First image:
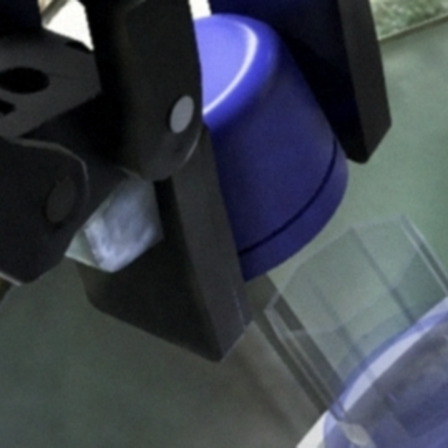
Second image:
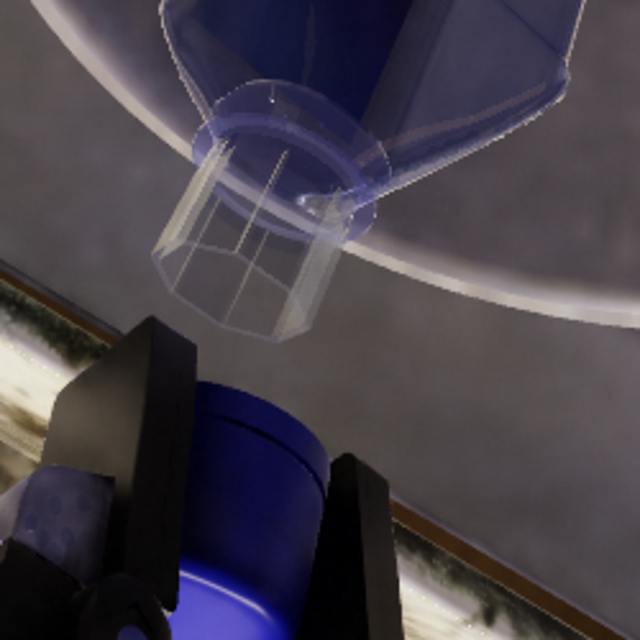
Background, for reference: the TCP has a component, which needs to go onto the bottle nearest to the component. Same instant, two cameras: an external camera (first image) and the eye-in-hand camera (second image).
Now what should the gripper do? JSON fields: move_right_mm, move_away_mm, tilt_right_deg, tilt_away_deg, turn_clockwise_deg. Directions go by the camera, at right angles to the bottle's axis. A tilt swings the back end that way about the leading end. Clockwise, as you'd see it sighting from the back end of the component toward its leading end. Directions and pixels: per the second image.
{"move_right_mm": -7.7, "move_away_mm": -3.2, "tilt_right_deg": -8, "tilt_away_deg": 10, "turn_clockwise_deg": 0}
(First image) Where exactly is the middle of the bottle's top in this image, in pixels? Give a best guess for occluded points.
(343, 274)
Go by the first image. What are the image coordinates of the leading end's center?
(239, 207)
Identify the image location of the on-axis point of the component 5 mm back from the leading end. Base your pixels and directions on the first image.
(224, 179)
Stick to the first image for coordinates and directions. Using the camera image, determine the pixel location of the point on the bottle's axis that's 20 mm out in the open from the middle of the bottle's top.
(268, 165)
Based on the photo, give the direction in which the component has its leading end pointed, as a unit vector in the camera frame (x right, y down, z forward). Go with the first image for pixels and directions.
[0.39, 0.79, 0.47]
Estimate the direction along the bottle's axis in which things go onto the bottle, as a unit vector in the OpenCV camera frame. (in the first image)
[0.52, 0.80, 0.30]
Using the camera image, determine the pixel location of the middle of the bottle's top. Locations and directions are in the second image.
(228, 292)
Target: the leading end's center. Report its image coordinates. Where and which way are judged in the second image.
(218, 444)
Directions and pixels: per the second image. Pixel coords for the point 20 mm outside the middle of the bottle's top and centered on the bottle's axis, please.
(170, 414)
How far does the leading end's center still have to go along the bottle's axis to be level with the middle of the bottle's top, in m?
0.0197 m
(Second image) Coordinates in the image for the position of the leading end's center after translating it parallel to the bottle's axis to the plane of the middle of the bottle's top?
(271, 323)
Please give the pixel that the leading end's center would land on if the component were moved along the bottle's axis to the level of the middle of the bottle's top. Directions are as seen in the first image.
(315, 316)
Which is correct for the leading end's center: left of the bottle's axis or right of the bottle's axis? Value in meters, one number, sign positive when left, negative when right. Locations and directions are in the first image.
0.0064
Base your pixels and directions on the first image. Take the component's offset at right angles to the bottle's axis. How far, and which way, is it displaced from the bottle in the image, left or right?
6.4 mm left
